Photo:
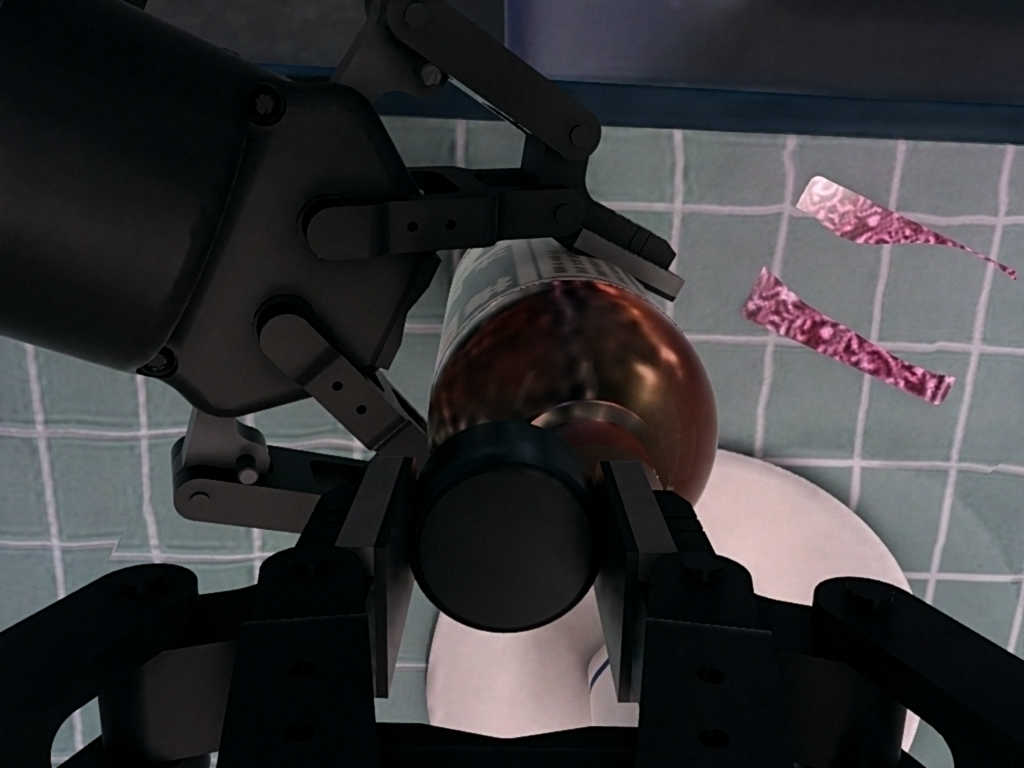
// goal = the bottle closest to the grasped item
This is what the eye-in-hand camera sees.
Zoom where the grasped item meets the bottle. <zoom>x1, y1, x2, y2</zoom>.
<zoom>210, 170, 790, 750</zoom>
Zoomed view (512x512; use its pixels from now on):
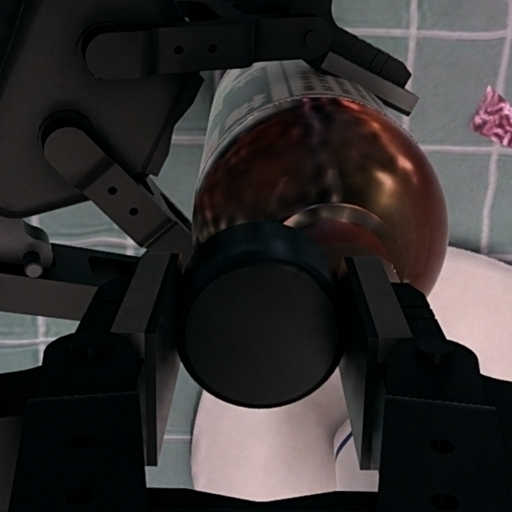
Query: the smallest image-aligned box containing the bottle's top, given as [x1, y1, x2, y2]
[275, 241, 403, 360]
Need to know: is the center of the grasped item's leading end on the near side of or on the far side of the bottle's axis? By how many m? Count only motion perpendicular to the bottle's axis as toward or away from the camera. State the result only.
Near side, 0.0057 m
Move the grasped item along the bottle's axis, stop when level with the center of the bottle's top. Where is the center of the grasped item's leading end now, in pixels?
(259, 288)
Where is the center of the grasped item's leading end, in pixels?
(260, 296)
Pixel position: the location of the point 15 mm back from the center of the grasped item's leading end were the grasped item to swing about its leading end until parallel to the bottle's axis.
(262, 331)
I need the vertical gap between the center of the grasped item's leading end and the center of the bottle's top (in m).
0.0040 m
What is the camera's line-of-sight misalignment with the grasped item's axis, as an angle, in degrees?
25 deg
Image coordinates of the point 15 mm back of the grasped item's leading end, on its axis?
(261, 332)
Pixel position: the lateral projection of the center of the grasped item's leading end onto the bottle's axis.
(341, 310)
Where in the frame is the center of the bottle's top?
(339, 302)
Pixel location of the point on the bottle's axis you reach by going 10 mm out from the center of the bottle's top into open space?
(345, 324)
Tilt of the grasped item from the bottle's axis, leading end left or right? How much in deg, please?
Right, 1 deg
